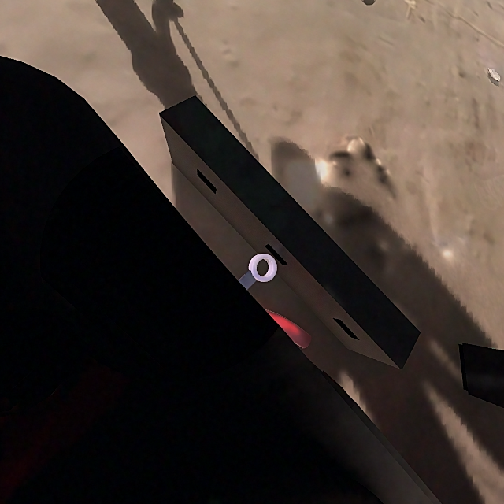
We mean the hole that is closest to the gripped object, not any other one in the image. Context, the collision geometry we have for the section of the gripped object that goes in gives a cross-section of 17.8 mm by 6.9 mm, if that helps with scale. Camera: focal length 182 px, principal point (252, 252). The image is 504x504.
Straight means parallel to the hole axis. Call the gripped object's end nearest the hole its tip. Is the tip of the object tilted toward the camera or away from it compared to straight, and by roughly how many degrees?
Toward the camera, 4°
